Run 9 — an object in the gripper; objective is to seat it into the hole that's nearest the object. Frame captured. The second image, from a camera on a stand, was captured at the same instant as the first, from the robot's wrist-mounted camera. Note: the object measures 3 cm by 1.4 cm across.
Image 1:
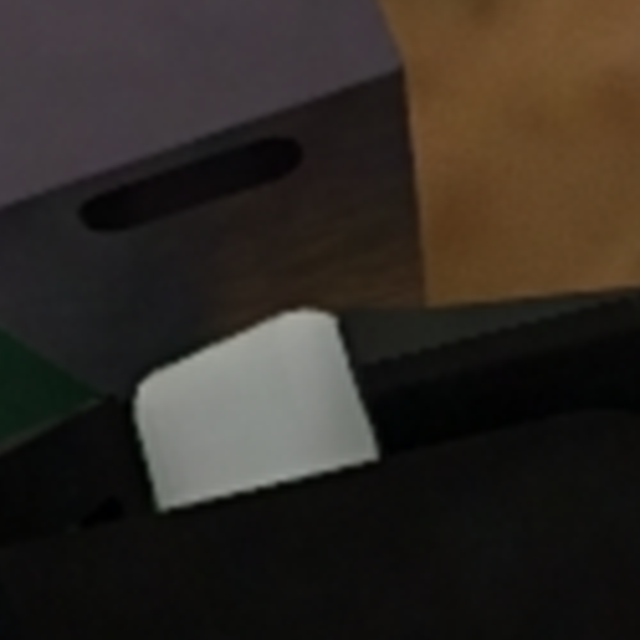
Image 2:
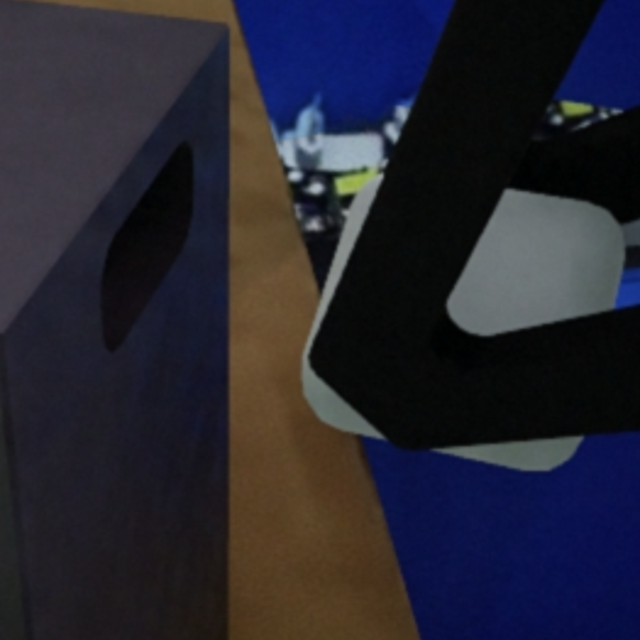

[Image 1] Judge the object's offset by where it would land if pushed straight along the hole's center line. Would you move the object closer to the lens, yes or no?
Yes
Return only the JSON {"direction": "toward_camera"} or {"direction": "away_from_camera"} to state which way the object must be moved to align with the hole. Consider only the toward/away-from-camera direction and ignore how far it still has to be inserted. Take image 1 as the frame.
{"direction": "toward_camera"}
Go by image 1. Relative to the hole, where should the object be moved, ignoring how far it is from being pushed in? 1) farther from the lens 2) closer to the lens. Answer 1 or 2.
2
